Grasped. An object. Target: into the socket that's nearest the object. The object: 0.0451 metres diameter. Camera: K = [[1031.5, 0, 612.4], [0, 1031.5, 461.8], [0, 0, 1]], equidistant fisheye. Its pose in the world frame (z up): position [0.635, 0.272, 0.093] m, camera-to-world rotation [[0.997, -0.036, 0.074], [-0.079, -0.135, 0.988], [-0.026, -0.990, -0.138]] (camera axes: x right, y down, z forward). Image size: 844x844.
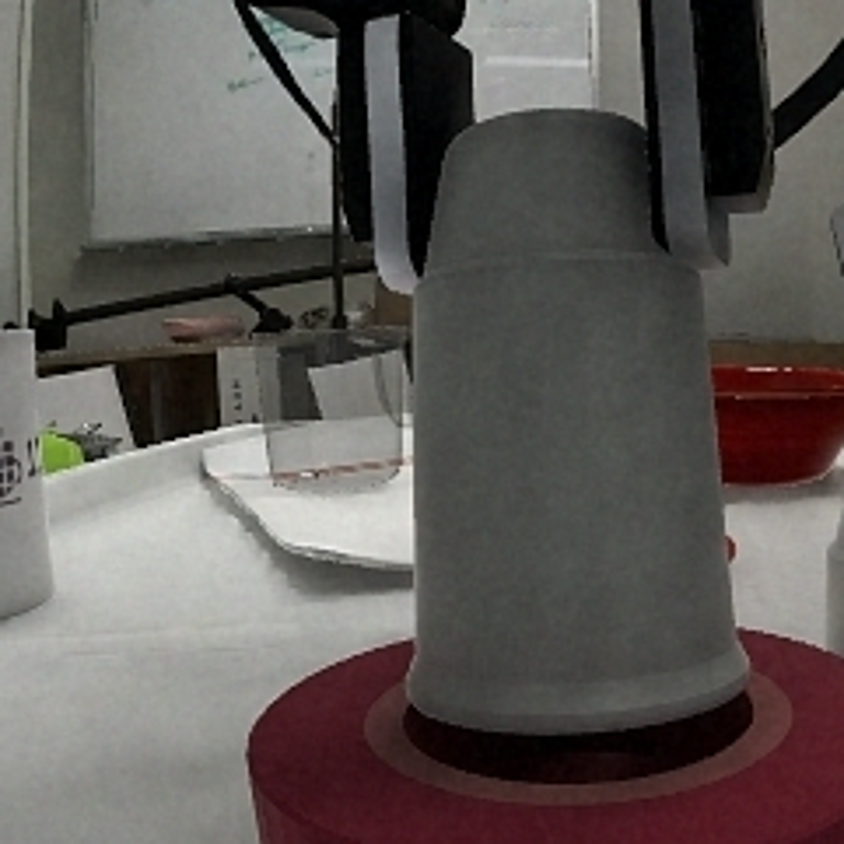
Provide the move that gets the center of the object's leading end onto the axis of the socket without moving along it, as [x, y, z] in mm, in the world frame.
[-0.1, -0.1, 0.0]
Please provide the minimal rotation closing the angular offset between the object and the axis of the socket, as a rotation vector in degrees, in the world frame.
[6, 1, 0]
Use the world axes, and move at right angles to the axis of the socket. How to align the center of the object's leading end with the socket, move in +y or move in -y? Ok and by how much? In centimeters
-y, 0.01 cm
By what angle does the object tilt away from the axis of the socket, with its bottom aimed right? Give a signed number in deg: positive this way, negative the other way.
+1
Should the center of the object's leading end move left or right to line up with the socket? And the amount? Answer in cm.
Left, 0.01 cm
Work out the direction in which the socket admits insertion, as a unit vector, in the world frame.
[0.00, 0.00, -1.00]
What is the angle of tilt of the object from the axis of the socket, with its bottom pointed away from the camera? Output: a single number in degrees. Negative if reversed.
-6
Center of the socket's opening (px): x=578, y=708
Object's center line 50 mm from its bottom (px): x=558, y=301
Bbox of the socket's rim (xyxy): [402, 653, 754, 784]
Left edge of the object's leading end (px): x=408, y=692
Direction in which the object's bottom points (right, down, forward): [0.05, 1.00, 0.04]
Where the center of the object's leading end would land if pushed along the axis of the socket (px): x=579, y=708
